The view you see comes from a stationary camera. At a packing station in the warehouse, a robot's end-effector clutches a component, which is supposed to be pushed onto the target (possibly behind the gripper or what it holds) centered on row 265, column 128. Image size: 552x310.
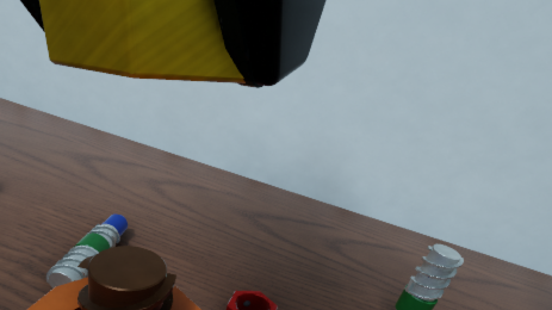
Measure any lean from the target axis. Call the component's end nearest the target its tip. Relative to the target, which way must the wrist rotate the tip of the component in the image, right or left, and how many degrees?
Left, 8 degrees
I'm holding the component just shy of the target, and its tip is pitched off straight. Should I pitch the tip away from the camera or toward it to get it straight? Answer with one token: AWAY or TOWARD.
AWAY
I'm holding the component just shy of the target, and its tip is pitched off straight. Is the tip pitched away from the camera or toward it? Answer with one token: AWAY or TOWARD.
TOWARD
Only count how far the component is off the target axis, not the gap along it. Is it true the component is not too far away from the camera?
No
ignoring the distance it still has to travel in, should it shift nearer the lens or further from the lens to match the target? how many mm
nearer the lens, 1.7 mm
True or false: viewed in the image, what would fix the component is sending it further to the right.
False
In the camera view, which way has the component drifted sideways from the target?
To the right
